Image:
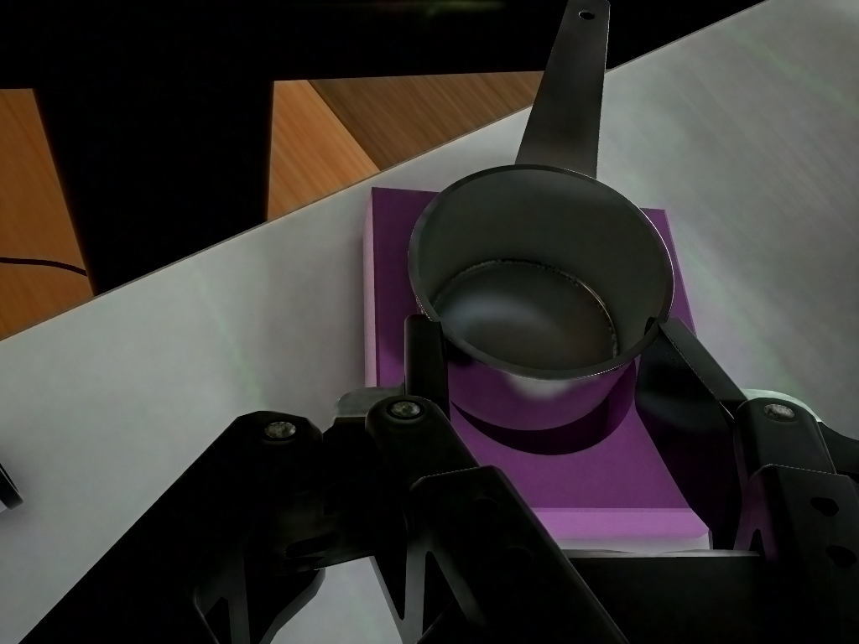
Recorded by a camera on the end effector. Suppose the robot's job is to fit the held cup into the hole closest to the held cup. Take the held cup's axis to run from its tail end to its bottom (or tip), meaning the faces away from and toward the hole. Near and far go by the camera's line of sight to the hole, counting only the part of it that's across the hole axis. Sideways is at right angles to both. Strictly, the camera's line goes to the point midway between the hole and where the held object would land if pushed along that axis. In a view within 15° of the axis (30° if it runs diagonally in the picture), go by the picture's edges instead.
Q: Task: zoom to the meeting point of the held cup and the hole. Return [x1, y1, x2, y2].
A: [250, 110, 680, 540]
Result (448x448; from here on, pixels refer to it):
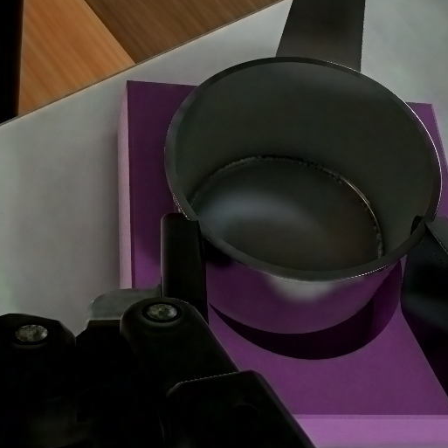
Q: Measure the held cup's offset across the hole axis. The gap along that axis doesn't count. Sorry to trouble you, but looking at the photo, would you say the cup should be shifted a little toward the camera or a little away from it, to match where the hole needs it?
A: away
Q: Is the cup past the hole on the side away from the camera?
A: No
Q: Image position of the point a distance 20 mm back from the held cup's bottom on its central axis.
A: [294, 189]
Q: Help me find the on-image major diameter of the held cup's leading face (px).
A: 212
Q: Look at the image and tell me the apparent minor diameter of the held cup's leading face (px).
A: 176
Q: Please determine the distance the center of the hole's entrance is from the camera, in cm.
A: 20.3 cm
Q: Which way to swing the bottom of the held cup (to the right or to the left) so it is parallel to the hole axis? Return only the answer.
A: Left
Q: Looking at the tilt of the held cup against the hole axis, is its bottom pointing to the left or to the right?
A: Right
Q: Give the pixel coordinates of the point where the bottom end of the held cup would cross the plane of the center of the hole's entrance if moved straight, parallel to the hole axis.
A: [271, 256]
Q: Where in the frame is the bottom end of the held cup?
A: [280, 240]
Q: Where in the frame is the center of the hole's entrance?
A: [297, 255]
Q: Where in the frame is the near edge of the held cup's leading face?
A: [231, 322]
